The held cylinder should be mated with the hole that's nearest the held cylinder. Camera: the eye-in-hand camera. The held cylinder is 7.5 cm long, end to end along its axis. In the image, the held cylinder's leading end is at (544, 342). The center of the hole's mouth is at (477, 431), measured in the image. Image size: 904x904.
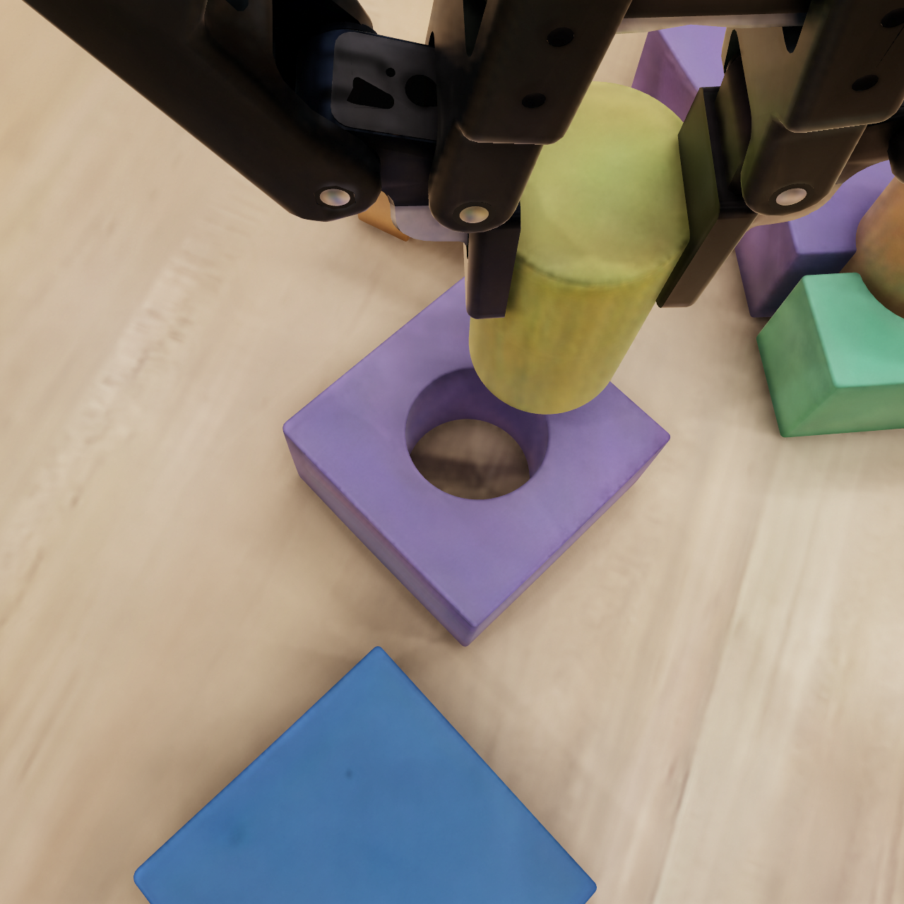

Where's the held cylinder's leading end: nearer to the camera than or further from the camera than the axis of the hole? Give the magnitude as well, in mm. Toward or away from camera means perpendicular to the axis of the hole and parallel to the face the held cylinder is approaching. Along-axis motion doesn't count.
further, 18 mm
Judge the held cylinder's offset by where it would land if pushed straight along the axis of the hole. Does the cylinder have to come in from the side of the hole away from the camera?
Yes
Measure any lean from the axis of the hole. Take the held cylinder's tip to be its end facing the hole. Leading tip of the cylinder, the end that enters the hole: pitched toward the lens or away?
Away
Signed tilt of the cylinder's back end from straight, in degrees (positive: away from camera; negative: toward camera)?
-8°
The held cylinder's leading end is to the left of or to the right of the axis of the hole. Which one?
right
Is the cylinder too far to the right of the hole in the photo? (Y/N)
Y
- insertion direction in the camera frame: [-0.05, 0.36, 0.93]
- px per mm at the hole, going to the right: 3.7
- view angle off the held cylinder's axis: 22 deg
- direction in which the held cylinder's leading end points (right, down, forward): [-0.01, 0.23, 0.97]
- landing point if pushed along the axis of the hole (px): (532, 383)
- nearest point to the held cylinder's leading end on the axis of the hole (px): (484, 394)
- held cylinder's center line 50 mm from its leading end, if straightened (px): (581, 220)
